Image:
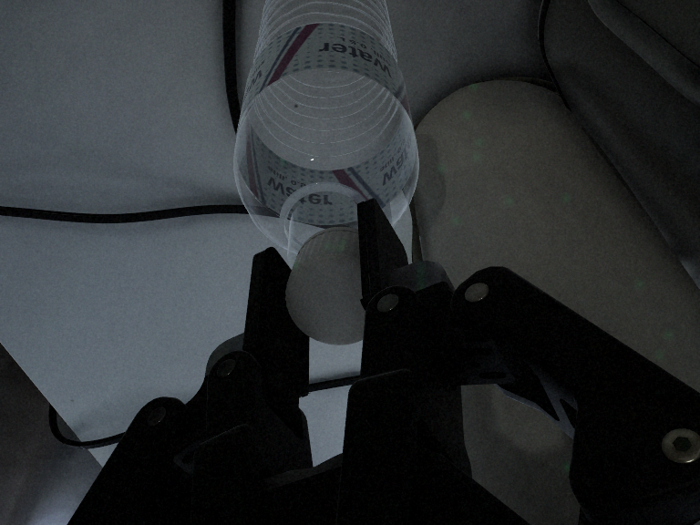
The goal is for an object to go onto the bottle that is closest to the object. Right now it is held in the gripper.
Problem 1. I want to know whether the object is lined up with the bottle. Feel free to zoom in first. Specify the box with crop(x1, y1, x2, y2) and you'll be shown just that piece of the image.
crop(250, 140, 470, 360)
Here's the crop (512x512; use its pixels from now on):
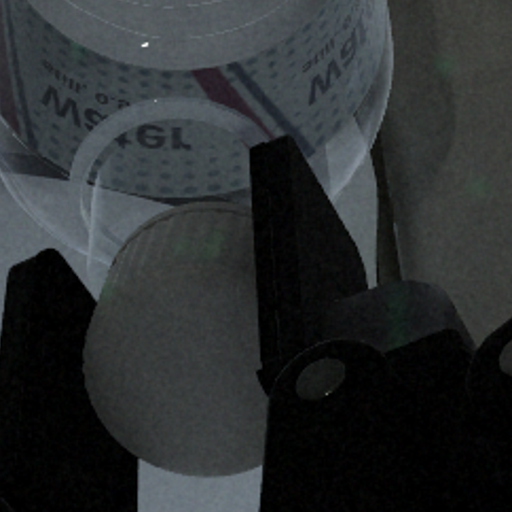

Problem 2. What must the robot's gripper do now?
Swing the object's tail end 6.6° right and 16.4° away from the camera, pivoting on its leading end. Shift the object 4.8 mm left. Then push it straight on.
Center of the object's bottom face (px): (216, 307)
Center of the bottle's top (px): (176, 275)
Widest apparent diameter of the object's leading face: 226 px
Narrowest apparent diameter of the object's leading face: 204 px
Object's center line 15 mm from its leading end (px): (203, 364)
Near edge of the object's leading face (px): (219, 201)
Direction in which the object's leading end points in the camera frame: [0.09, -0.41, 0.91]
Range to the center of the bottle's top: 19.3 cm
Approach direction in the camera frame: [-0.03, -0.65, 0.76]
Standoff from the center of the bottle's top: 5.9 mm
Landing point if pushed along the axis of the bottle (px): (215, 275)
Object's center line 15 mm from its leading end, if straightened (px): (219, 395)
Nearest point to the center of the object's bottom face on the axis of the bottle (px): (176, 307)
